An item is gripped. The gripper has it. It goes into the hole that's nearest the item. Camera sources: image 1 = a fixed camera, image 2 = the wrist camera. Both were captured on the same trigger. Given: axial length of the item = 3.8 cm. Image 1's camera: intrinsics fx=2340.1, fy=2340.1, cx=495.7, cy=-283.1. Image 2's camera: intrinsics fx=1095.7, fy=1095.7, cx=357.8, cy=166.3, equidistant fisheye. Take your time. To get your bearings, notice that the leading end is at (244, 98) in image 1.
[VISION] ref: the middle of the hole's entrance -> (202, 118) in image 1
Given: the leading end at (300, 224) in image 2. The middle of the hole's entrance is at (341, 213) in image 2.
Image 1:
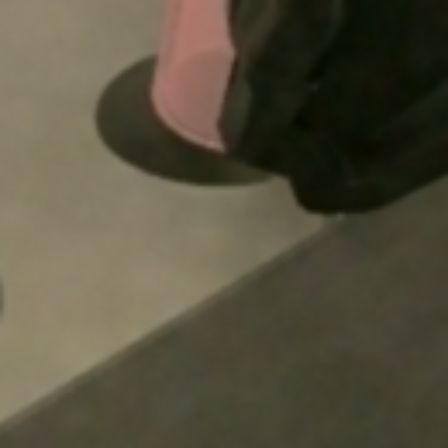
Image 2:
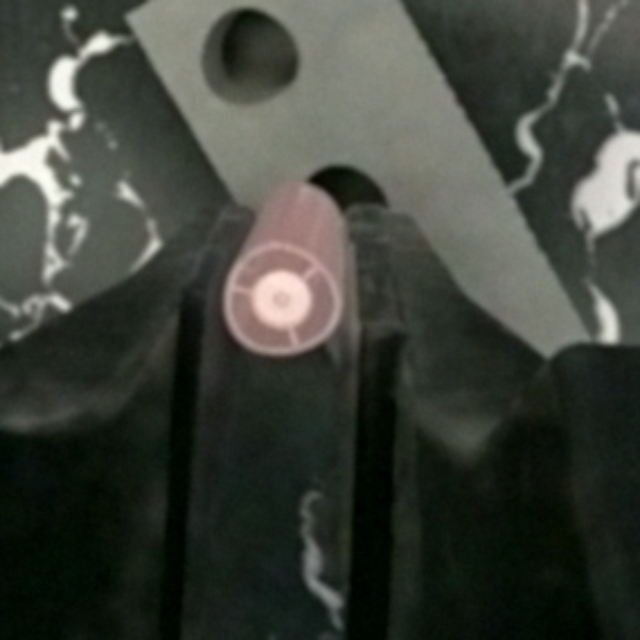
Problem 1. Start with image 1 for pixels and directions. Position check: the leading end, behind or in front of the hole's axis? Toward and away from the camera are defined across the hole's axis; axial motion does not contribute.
In front

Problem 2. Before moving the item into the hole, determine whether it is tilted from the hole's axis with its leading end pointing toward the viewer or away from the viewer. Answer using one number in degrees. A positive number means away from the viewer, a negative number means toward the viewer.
0

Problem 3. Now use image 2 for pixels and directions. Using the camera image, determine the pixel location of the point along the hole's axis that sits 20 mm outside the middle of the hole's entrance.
(338, 244)

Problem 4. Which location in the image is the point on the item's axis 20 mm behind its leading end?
(291, 258)

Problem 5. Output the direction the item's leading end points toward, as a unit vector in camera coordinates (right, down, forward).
[0.00, -0.16, 0.99]

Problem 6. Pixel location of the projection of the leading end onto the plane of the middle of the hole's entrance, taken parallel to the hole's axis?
(302, 215)

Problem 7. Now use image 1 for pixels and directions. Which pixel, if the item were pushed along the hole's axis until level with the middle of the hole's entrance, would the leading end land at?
(228, 174)

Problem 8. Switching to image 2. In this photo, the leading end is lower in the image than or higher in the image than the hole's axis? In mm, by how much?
0.3 mm lower

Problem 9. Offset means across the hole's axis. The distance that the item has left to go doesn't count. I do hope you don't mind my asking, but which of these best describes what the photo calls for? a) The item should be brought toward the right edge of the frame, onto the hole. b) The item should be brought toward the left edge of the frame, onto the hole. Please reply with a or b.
a

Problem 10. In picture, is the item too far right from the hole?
No
